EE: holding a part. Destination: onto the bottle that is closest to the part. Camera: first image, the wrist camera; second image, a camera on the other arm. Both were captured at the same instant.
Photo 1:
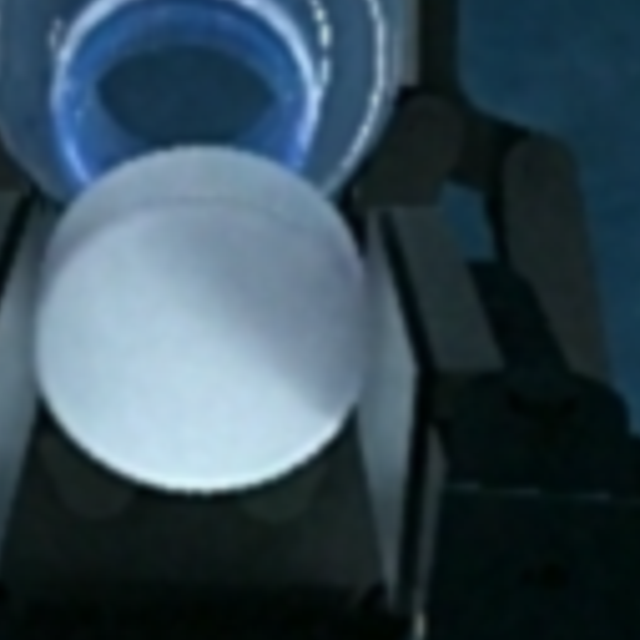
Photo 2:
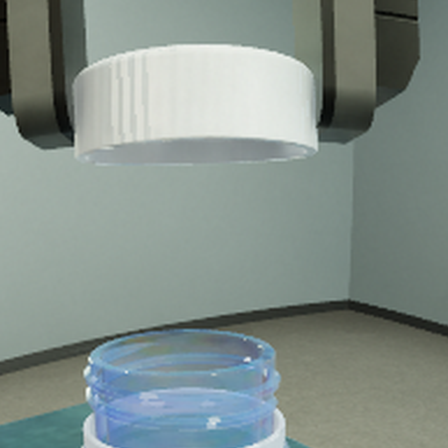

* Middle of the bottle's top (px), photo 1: [181, 144]
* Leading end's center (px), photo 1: [202, 296]
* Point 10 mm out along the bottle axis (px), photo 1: [179, 182]
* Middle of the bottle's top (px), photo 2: [181, 349]
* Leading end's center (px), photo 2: [196, 153]
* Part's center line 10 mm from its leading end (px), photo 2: [193, 84]
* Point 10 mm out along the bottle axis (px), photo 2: [179, 284]
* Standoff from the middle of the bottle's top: 29.2 mm
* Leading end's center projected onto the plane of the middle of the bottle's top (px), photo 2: [201, 353]
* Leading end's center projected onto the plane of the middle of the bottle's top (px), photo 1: [206, 170]
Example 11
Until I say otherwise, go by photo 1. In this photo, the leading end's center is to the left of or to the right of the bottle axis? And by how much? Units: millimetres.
Right, 2.9 mm
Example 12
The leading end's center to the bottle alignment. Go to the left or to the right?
Left
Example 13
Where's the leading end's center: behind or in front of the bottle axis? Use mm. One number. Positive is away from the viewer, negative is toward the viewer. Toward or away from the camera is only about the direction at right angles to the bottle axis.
3.1
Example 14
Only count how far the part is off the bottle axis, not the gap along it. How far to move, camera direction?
3.1 mm toward the camera.
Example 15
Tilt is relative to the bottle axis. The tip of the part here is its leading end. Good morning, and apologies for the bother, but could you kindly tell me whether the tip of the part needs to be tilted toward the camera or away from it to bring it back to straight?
Toward
